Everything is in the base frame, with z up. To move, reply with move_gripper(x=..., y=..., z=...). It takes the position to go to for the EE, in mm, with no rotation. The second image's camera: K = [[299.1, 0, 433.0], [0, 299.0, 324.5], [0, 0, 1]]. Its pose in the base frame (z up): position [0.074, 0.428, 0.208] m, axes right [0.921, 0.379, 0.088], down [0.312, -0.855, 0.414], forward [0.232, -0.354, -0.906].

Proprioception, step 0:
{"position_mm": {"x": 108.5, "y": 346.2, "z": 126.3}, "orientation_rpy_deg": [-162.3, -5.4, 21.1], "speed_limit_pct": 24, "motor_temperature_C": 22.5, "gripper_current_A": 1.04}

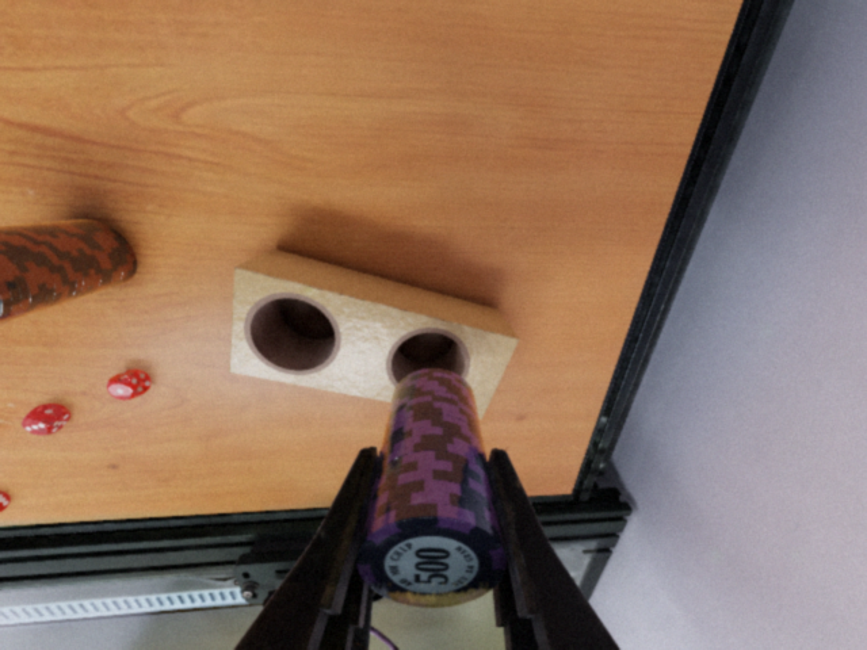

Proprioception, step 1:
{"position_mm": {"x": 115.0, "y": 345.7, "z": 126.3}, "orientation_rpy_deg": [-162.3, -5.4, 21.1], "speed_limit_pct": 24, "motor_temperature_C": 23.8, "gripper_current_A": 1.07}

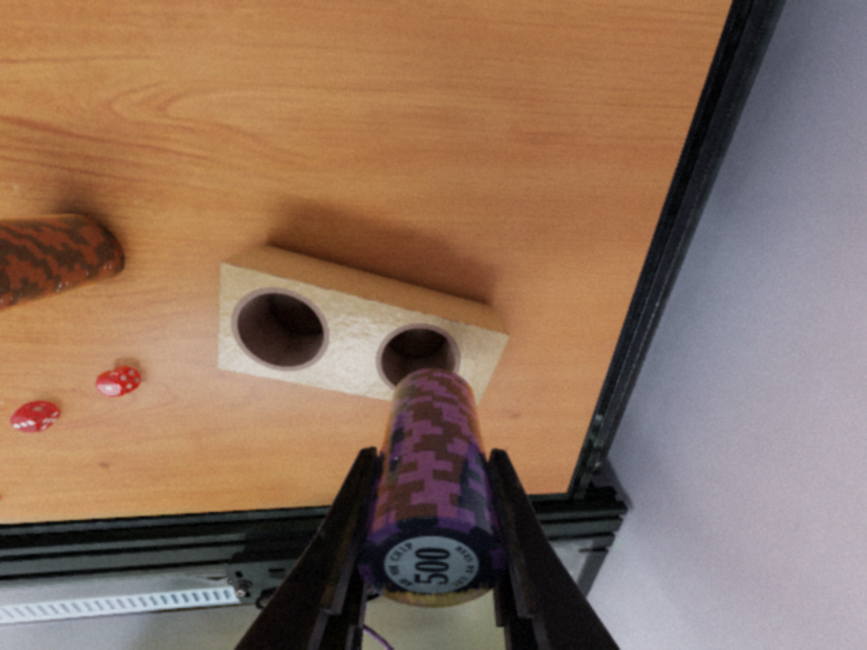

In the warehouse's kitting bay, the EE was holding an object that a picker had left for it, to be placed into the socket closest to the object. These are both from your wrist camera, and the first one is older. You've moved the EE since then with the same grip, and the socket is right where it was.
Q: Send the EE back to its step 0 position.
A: move_gripper(x=108.5, y=346.2, z=126.3)
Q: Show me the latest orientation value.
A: [-162.3, -5.4, 21.1]
